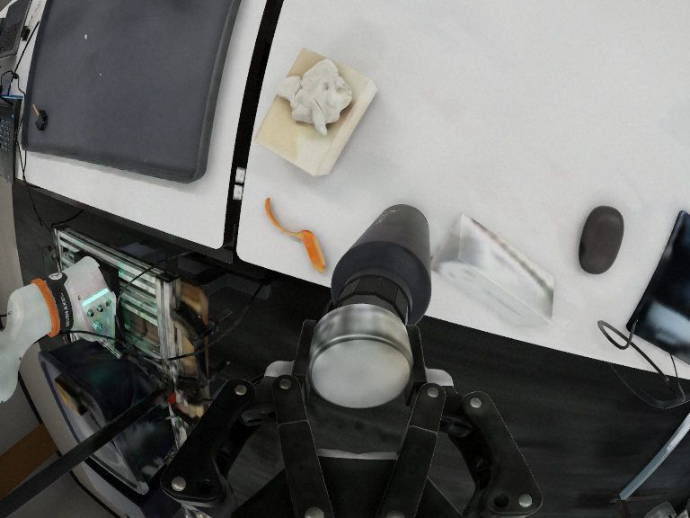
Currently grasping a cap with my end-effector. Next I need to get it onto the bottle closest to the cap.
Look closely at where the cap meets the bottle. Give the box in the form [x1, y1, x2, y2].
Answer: [280, 240, 430, 390]
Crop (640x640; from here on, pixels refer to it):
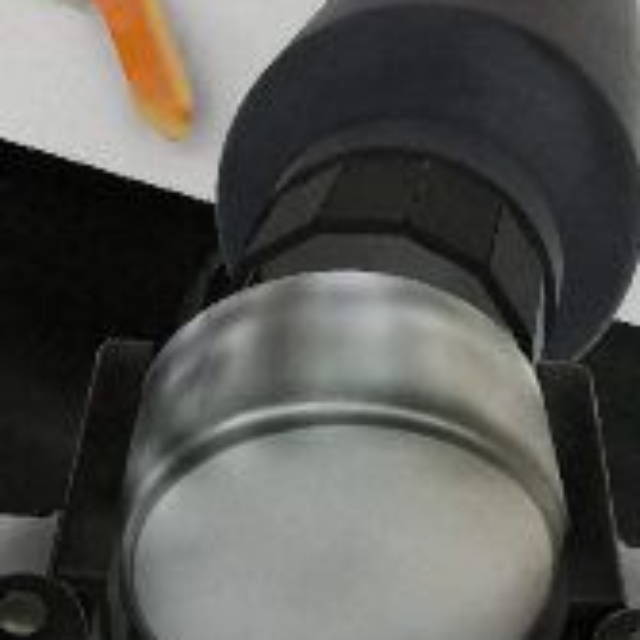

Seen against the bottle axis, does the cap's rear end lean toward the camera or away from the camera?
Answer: Away

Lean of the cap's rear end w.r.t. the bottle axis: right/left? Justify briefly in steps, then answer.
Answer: Leading end at [339, 443]
20 mm back along its center line: [342, 557]
If it were straight, that would be at [301, 536]
The difference has a component of 46.1 px right
At about 9.18 px/mm, that's 46.1 / 9.18 = 5.0 mm
Its rear end leans asin(5.0 / 20) = 14° that way, so its leading end points left
Answer: Right

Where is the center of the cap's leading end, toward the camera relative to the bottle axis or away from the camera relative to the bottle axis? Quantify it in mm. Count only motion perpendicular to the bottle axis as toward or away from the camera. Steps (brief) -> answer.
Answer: Leading end at [339, 443], bottle at [366, 373]
Gap along the axis ≈ 14.0 mm
Pushed straight on, it lands at [361, 387]
Its miss has a component of 14.7 px away from the camera
Scale that way ≈ 6.61 px/mm
Offset = 14.7 / 6.61 = 2.2 mm
Answer: Away, 2.2 mm

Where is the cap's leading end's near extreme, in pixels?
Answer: [407, 276]

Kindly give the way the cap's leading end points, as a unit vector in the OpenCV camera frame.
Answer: [0.02, -0.41, 0.91]
